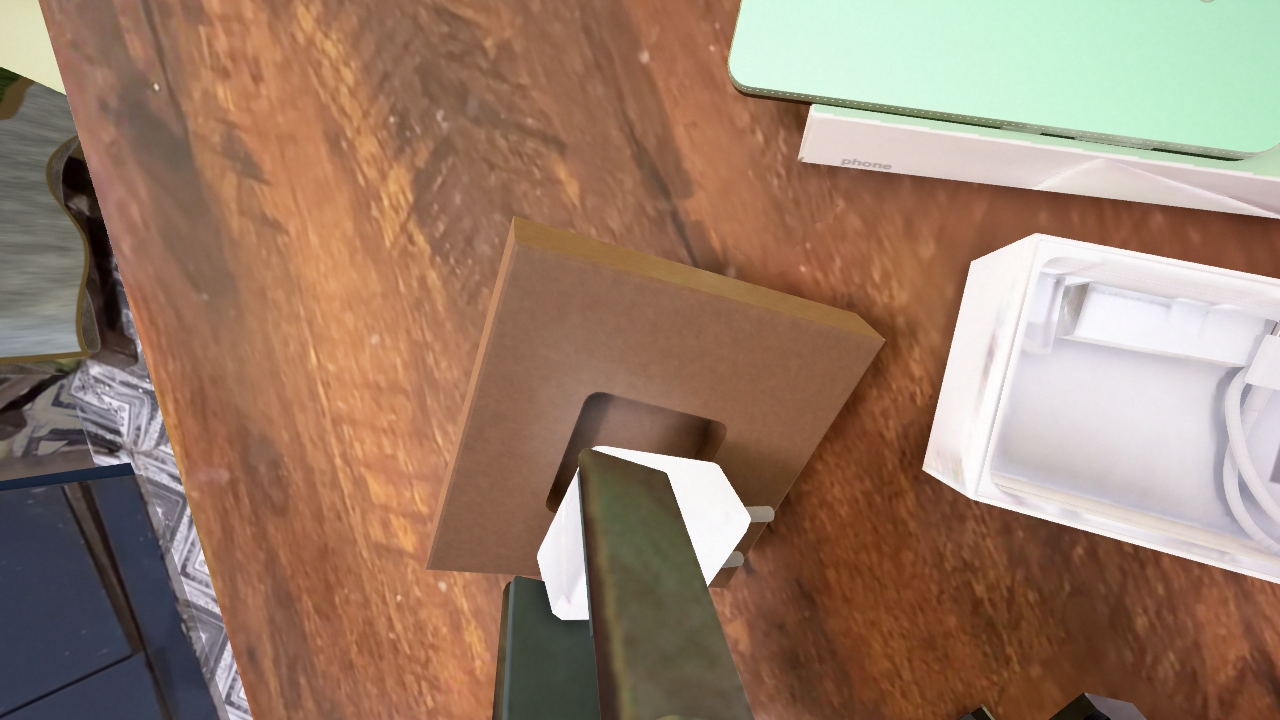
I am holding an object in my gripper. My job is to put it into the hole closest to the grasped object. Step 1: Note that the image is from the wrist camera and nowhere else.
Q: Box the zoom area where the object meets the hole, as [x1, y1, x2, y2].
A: [460, 290, 860, 690]
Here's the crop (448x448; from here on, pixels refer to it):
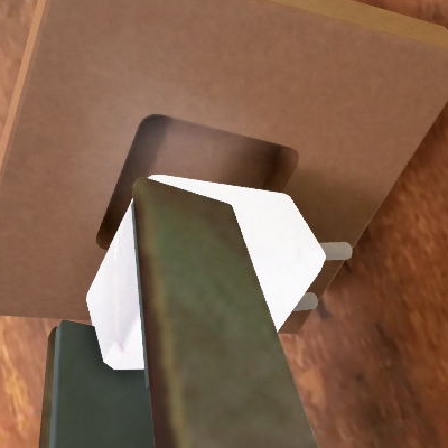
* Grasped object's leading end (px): (187, 244)
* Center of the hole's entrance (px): (197, 199)
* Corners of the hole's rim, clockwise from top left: (143, 112), (308, 143), (240, 269), (89, 254)
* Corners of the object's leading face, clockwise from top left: (142, 170), (295, 184), (222, 301), (79, 304)
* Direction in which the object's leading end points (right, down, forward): [-0.32, -0.57, 0.75]
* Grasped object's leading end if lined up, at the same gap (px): (208, 239)

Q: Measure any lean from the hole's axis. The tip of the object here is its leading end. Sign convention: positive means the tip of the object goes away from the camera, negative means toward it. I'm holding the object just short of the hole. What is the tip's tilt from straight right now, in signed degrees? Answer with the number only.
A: -5

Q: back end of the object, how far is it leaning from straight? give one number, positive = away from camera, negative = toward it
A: +5°

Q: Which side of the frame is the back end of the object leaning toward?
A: Right

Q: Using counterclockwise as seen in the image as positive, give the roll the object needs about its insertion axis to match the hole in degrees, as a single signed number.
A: 3

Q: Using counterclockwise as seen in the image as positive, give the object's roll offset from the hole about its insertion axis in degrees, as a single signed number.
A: -3

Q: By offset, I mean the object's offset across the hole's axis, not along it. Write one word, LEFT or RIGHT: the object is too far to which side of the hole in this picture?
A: LEFT

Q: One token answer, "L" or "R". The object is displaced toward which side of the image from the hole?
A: L
